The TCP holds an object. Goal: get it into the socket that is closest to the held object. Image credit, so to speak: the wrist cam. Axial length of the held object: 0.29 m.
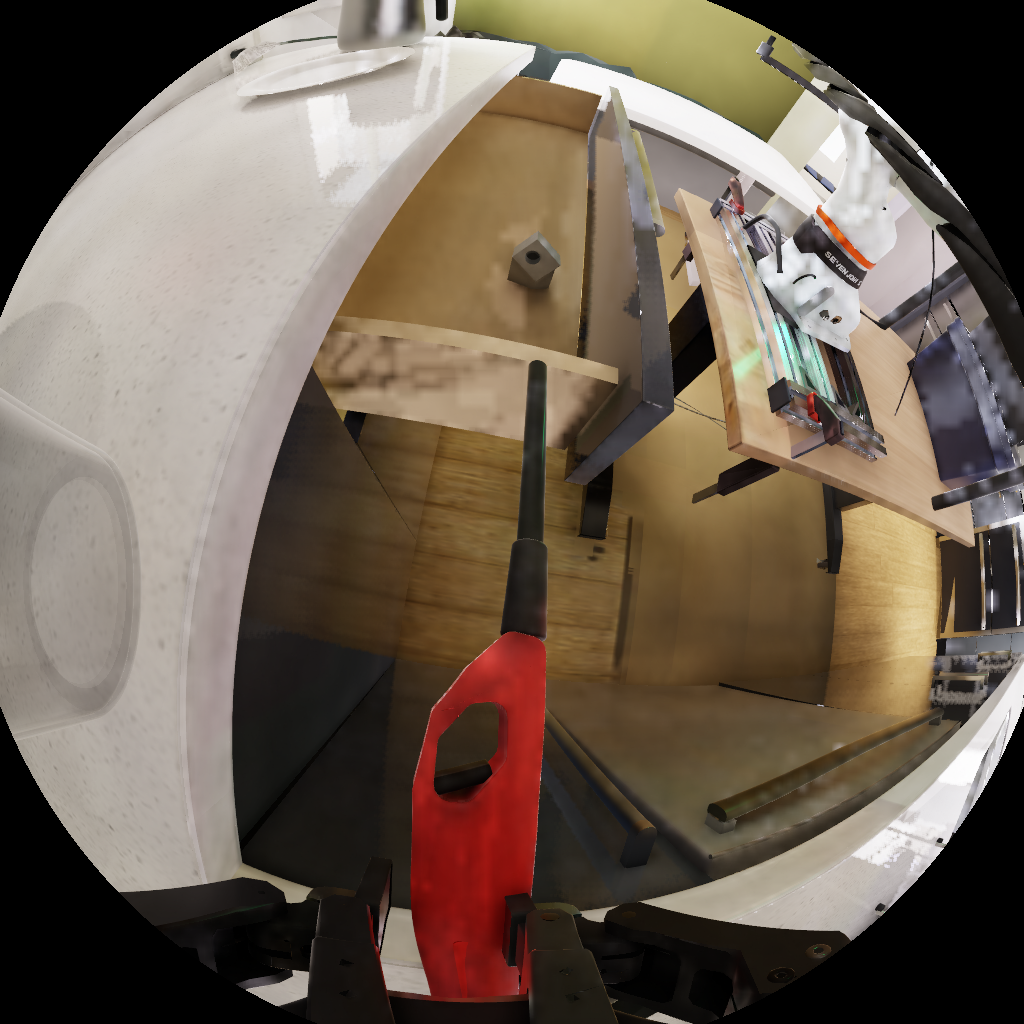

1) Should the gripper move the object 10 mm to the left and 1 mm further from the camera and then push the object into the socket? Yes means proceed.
Yes. It's already straight, so go ahead.
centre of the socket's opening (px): x=532, y=257
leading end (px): x=537, y=366
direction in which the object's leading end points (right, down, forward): [0.08, -0.86, 0.51]

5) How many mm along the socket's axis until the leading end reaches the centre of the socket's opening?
Hard to tell at this size: roughly 143 to 180 mm. A closer look would settle it.
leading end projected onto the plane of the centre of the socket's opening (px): x=544, y=257
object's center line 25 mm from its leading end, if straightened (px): x=535, y=397
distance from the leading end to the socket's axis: 10 mm
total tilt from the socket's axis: 1°
